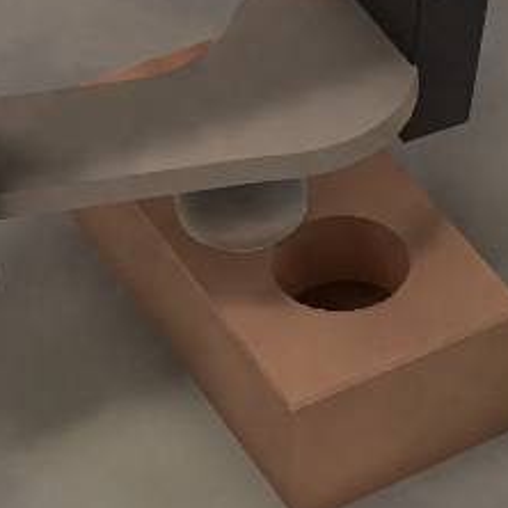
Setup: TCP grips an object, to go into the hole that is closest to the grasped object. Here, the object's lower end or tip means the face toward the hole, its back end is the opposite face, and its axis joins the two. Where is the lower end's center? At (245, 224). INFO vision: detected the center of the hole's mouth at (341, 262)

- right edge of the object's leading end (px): (301, 219)
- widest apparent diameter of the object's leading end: 113 px
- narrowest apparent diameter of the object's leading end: 75 px
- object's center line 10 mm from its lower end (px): (234, 146)
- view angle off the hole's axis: 45.9°
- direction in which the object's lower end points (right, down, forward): [-0.08, 0.68, 0.73]
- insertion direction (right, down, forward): [-0.10, 0.67, 0.73]
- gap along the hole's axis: 0.89 cm
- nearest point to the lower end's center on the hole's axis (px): (337, 198)
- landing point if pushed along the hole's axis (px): (251, 289)
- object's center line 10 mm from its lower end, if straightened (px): (237, 146)
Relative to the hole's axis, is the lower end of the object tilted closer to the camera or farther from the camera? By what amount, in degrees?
0.4° closer
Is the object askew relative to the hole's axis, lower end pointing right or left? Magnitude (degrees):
1.4° right
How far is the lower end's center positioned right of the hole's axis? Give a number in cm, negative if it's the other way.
-0.90
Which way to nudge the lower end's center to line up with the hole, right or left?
right
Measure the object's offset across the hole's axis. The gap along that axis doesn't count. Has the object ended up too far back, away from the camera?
No
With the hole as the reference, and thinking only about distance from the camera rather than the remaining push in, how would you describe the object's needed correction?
Further from the camera
